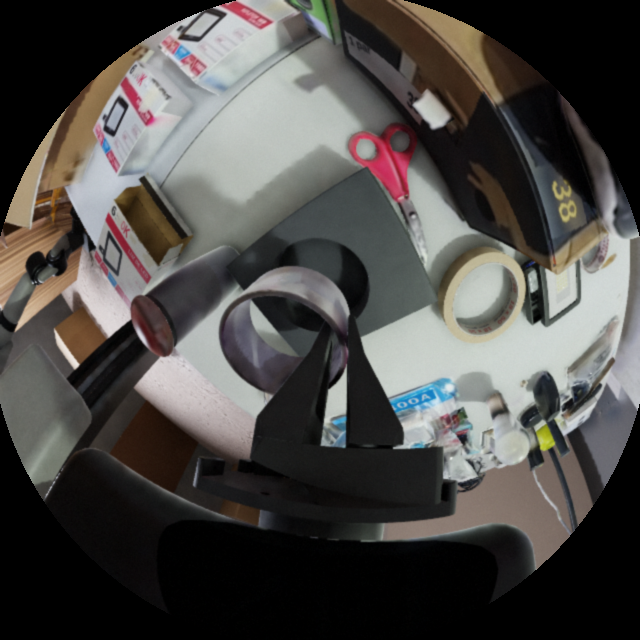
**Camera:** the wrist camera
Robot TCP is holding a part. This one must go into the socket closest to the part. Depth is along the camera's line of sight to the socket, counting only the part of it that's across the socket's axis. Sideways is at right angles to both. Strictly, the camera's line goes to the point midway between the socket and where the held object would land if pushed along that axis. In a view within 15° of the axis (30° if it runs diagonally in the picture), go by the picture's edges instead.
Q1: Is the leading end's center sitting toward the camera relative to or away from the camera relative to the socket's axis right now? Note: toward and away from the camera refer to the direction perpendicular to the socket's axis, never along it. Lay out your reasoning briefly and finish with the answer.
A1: Leading end at [295, 318], socket at [317, 289]
Gap along the axis ≈ 22.3 mm
Pushed straight in, it lands at [302, 304]
Its miss has a component of 20.1 px away from the camera
Scale that way ≈ 1.11 px/mm
Offset = 20.1 / 1.11 = 18.1 mm
Answer: away
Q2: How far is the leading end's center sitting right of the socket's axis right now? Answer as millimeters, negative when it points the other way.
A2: -6.7
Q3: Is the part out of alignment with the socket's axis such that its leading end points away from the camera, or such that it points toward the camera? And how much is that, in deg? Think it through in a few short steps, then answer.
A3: Leading end at [295, 318]
30 mm back along its center line: [285, 341]
If it were straight, that would be at [284, 342]
The difference has a component of 1.0 px toward the camera
At about 1.21 px/mm, that's 1.0 / 1.21 = 0.8 mm
Its back end leans asin(0.8 / 30) = 2° that way, so its leading end points away from the camera
Answer: 2° away
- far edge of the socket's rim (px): [300, 327]
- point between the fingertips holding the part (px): [341, 319]
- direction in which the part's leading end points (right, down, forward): [0.13, -0.49, 0.86]
